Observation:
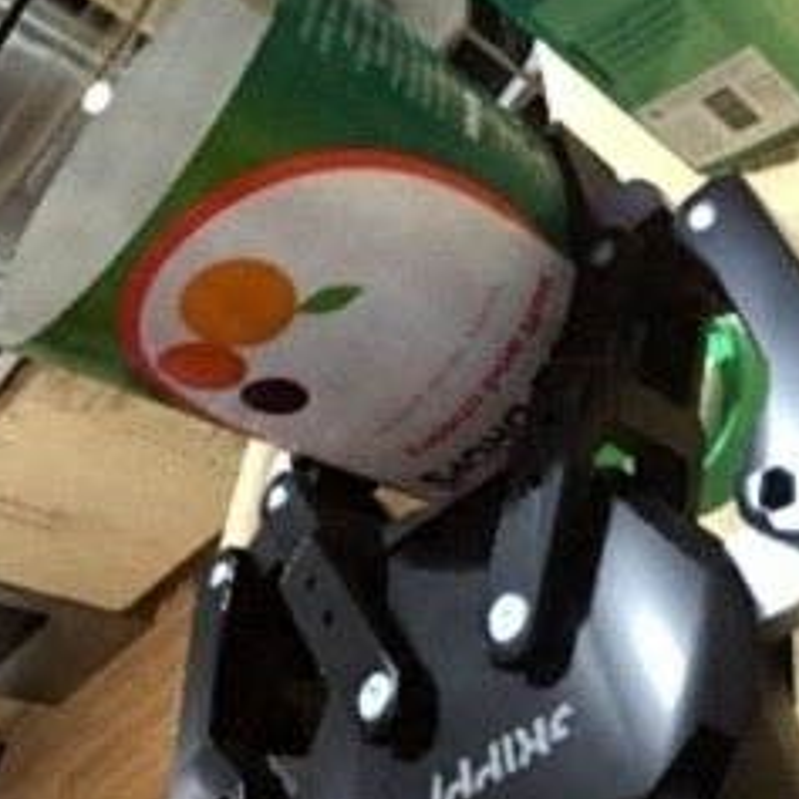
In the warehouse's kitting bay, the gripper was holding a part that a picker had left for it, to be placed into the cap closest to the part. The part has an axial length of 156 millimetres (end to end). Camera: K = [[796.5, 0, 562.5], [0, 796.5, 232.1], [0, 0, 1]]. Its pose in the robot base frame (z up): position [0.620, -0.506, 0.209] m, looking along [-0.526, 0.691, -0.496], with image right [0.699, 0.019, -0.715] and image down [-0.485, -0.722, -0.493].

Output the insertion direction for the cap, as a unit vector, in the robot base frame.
[0.00, 0.00, -1.00]
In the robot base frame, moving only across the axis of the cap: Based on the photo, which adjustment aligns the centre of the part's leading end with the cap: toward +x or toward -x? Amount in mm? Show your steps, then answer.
Move toward the bottom of the picture ≈ -6.1 mm, along [-0.69, -0.72, 0.00]
Move away from the viewer ≈ 3.8 mm, along [-0.72, 0.69, 0.00]
x: -6.1 × -0.69 + 3.8 × -0.72 = 1.5 mm
=> 1.5 mm +x
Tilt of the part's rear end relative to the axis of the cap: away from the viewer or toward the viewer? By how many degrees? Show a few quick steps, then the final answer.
Leading end at x=641, y=414
50 mm back along its center line: x=519, y=343
If it were straight, that would be at x=504, y=336
The difference has a component of 14.7 px toward the viewer
At about 2.14 px/mm, that's 14.7 / 2.14 = 6.9 mm
Its rear end leans asin(6.9 / 50) = 8° that way, so its leading end points away from the viewer
=> 8 deg toward
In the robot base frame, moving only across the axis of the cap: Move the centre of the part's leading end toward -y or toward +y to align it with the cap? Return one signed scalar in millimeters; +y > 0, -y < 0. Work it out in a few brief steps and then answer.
Move toward the bottom of the picture ≈ -6.1 mm, along [-0.69, -0.72, 0.00]
Move away from the viewer ≈ 3.8 mm, along [-0.72, 0.69, 0.00]
y: -6.1 × -0.72 + 3.8 × 0.69 = 7.0 mm
=> 7.0
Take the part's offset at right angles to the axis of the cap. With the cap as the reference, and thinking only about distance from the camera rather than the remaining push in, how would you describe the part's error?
Closer to the camera than the target
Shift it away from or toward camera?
Away
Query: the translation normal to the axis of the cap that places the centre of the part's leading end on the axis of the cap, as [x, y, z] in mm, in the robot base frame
[1.5, 7.0, 0.0]
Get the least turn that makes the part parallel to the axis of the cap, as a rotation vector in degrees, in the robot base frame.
[-5, -6, 0]
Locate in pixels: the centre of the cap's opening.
x=658, y=398
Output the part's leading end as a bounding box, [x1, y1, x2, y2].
[570, 329, 722, 508]
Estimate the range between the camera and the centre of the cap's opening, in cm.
23.1 cm
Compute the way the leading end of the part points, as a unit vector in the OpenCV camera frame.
[0.64, 0.48, 0.61]
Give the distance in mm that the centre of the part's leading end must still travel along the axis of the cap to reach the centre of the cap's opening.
5.7 mm
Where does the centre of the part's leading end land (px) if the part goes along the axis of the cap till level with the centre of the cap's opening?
x=655, y=422
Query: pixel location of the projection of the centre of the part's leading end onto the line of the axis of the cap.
x=644, y=390
